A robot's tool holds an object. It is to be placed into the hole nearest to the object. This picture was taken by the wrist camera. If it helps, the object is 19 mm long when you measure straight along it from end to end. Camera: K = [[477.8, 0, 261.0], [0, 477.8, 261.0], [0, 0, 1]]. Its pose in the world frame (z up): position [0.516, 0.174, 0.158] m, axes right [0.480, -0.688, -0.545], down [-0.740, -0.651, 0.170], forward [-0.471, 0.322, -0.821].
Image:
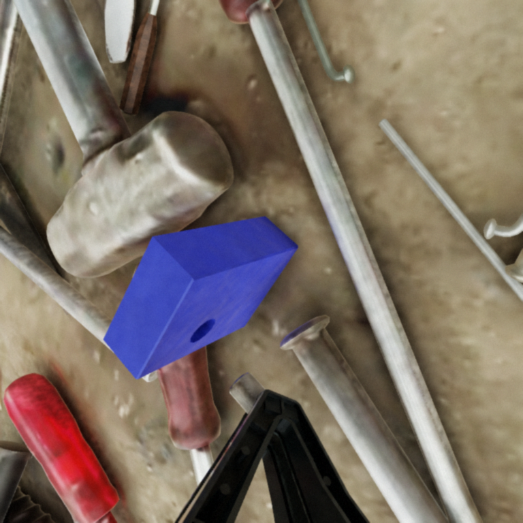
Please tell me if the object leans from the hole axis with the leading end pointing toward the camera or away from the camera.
Away

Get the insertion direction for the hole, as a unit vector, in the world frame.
[0.00, 1.00, 0.00]

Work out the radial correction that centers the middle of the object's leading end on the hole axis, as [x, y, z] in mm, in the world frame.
[3.7, 0.0, 0.0]

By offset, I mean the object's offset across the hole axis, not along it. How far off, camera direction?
2.5 mm too far from the camera.

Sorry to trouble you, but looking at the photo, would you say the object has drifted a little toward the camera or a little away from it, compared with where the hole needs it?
away

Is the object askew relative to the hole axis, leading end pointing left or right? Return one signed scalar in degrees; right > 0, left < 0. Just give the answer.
1

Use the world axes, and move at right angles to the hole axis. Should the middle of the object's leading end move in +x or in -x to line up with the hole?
+x

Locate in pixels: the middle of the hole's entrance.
[202, 330]

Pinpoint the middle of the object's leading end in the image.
[239, 381]

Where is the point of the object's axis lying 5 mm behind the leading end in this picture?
[248, 392]

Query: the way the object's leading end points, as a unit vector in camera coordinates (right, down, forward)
[-0.66, -0.64, 0.39]

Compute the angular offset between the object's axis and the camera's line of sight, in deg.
76°

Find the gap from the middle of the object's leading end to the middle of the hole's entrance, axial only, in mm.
21.9 mm

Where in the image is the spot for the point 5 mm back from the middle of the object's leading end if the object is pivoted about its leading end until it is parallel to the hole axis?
[248, 392]

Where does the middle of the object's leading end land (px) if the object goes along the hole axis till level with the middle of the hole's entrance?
[198, 337]
